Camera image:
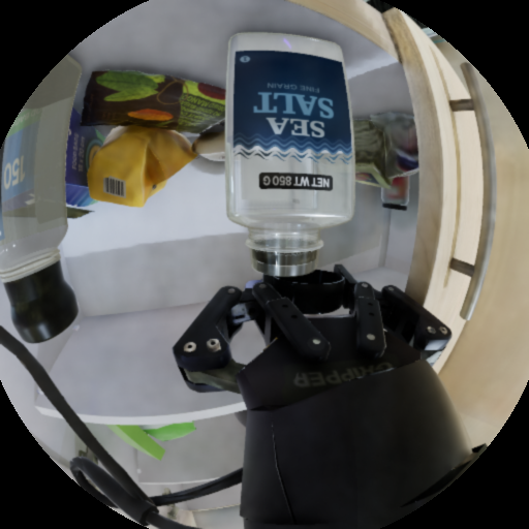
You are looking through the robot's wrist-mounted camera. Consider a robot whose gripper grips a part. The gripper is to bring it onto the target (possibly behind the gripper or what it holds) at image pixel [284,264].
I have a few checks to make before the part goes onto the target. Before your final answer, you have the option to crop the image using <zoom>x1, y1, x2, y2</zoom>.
<zoom>200, 170, 390, 360</zoom>
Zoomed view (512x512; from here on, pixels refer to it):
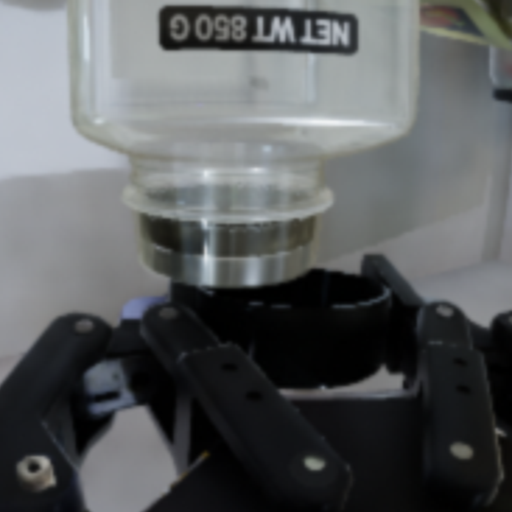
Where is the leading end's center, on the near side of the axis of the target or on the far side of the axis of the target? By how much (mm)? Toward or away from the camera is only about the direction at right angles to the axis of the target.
Can't tell exactly from this view: somewhere between 3 mm to the near side and 7 mm to the far side. I'd look again from closer, or from another side.
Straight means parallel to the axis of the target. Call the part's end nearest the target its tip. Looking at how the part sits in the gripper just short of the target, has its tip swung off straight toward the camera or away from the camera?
Its tip has swung 10° away from the camera.
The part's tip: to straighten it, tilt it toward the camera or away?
Toward, by 10°.
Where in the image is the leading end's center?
[292, 283]
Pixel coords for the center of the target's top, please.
[226, 254]
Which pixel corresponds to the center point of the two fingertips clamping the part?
[276, 273]
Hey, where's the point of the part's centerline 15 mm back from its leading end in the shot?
[289, 335]
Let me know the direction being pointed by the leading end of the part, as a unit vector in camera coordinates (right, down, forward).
[0.01, -0.99, -0.16]
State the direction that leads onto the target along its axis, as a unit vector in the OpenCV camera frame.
[-0.02, -0.95, -0.32]
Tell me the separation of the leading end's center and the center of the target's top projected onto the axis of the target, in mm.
7
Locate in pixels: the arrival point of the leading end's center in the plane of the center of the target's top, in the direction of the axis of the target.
[294, 258]
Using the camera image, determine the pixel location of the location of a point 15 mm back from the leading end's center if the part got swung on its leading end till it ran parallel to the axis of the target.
[288, 332]
